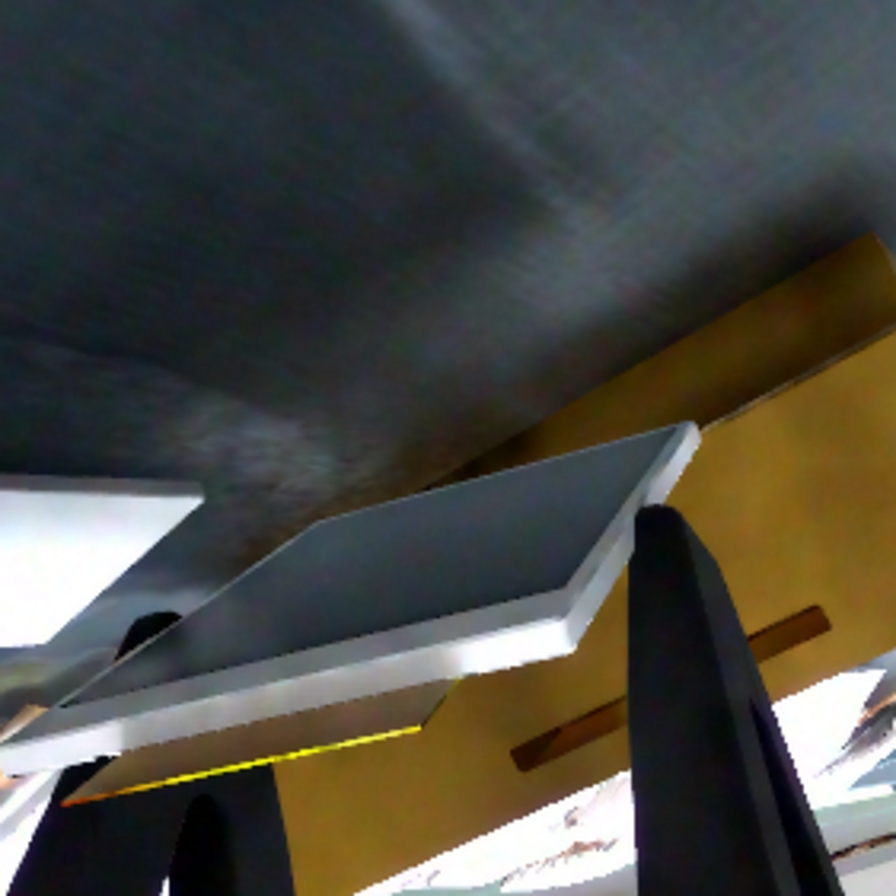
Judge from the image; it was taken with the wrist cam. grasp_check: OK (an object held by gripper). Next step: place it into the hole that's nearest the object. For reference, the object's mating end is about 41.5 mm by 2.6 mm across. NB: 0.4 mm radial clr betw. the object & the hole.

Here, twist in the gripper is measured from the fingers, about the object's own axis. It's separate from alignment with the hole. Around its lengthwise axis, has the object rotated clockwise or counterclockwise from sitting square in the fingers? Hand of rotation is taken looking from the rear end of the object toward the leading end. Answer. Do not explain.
counterclockwise

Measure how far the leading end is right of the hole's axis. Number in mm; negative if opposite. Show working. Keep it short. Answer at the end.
Leading end at (501, 482), hole at (663, 692)
Gap along the axis ≈ 21.8 mm
Pushed straight in, it lands at (564, 451)
Its miss has a component of 101.9 px left
Scale that way ≈ 8.43 px/mm
Offset = 101.9 / 8.43 = 12.1 mm
Answer: -12.1

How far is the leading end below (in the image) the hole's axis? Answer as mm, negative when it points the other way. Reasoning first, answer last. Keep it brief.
Leading end at (501, 482), hole at (663, 692)
Gap along the axis ≈ 21.8 mm
Pushed straight in, it lands at (564, 451)
Its miss has a component of 233.8 px up in the image
Scale that way ≈ 8.45 px/mm
Offset = 233.8 / 8.45 = 27.7 mm
Answer: -27.7

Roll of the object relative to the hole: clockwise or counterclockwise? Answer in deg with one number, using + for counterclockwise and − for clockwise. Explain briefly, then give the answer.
Across its leading end, its midline runs from (498, 471) to (505, 493)
Matched to the hole, that would run from (495, 472) to (507, 492)
So it's rolled about 14° clockwise
Answer: -14

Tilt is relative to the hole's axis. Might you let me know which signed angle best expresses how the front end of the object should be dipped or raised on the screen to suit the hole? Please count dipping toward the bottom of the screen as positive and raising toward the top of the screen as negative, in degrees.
+5°

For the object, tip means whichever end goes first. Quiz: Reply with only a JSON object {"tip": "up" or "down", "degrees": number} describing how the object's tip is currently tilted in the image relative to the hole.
{"tip": "up", "degrees": 5}

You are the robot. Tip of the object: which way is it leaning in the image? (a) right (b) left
b

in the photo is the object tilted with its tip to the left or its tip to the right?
left

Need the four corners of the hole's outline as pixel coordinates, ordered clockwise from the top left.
(507, 750), (818, 602), (833, 628), (521, 774)

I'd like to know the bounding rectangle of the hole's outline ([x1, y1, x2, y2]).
[507, 602, 833, 774]

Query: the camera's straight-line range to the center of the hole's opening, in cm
16.8 cm

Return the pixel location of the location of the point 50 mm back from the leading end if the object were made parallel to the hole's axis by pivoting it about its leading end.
(259, 603)

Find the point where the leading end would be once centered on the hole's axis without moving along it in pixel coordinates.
(615, 756)
